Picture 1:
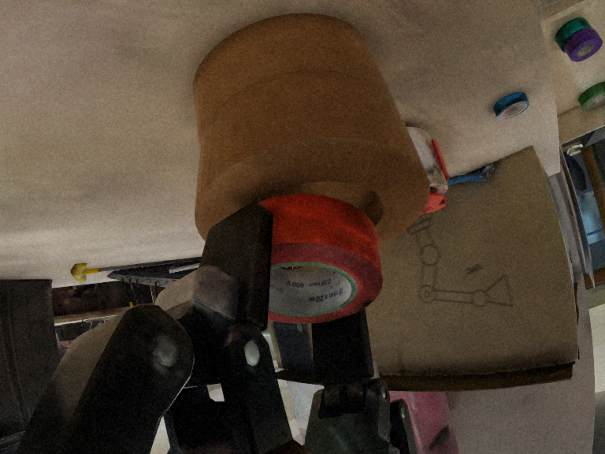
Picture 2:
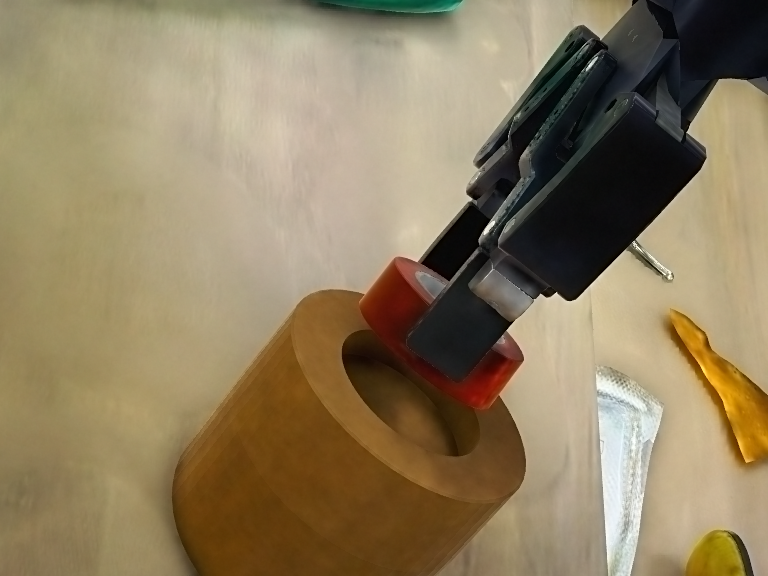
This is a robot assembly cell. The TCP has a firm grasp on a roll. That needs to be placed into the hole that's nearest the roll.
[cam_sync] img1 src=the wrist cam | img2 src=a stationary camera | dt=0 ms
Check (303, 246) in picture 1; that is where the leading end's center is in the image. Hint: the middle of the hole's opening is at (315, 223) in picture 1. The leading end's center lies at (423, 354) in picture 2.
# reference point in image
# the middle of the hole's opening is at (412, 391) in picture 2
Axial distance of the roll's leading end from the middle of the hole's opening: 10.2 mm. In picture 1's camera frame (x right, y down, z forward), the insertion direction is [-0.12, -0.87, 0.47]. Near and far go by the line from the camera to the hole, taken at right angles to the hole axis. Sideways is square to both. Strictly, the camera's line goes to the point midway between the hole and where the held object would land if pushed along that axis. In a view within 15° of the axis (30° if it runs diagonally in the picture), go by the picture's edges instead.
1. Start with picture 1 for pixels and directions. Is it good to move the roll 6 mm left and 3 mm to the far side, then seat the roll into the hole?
Not yet. That move goes the wrong way. Swing the roll's rear end 5° right and 14° to the far side, pivoting on its leading end. Move the roll 6 mm right and 3 mm to the far side. Then push it straight in.
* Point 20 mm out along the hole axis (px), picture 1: (323, 272)
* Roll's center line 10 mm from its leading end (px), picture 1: (303, 269)
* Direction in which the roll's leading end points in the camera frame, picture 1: [-0.01, -0.75, 0.66]
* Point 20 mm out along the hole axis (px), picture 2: (449, 348)
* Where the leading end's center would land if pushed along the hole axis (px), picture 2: (404, 376)
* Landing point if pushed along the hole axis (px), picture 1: (300, 221)
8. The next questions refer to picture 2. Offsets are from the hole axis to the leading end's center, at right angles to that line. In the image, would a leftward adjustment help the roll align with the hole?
No
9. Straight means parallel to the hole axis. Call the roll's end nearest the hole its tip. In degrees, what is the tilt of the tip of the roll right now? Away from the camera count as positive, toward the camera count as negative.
-15°
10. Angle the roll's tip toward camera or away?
away
